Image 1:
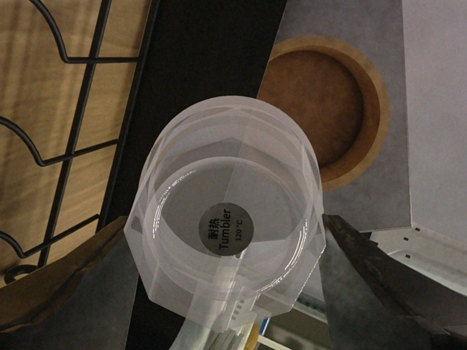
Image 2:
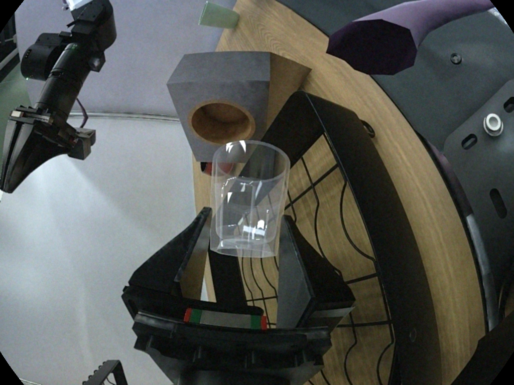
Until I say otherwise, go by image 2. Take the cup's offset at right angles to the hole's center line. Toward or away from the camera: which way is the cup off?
Toward the camera
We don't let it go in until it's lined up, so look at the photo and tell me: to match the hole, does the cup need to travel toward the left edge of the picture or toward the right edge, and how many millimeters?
Toward the left edge, 33.4 mm
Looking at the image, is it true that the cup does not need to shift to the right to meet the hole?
Yes
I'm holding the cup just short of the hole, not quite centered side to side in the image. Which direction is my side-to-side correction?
Leftward.
